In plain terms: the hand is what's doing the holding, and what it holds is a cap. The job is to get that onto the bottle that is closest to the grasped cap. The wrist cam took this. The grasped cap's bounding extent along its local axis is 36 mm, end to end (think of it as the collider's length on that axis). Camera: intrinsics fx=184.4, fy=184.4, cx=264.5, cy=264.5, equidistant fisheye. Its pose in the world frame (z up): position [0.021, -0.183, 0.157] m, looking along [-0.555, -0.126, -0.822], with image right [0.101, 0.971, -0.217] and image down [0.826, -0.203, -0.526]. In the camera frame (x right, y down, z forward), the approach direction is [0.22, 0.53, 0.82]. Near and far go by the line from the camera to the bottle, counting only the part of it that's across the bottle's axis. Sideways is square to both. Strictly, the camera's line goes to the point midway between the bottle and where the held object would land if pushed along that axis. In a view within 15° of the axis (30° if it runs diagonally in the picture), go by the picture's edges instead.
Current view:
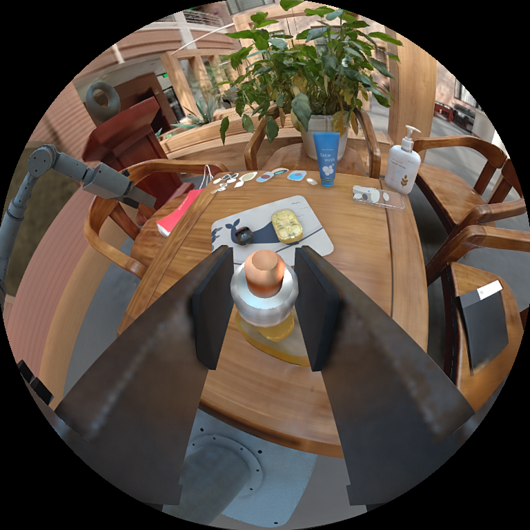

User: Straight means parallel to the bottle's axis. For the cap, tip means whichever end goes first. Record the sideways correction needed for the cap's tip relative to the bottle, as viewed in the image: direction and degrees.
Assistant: Right, 11°

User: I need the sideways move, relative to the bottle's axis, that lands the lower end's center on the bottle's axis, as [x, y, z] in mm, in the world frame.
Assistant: [3.9, -0.3, 0.0]

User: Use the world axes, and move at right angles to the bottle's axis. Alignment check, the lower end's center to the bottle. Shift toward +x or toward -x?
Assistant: +x

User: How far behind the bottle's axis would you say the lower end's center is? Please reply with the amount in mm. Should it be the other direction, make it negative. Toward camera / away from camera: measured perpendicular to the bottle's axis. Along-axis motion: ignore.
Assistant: +3

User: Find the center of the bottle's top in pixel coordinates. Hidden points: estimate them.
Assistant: (273, 318)

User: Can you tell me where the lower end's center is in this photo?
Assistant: (264, 299)

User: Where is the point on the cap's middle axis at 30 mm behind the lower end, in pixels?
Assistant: (264, 268)

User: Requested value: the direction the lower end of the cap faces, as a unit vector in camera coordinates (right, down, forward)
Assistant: [0.00, 0.55, 0.84]

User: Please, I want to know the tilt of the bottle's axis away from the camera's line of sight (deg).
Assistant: 19 deg

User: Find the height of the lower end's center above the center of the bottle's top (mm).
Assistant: 25 mm

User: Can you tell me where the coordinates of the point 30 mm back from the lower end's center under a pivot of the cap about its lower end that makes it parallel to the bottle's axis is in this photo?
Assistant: (247, 270)

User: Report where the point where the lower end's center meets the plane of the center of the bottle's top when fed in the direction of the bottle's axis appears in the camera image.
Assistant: (273, 312)
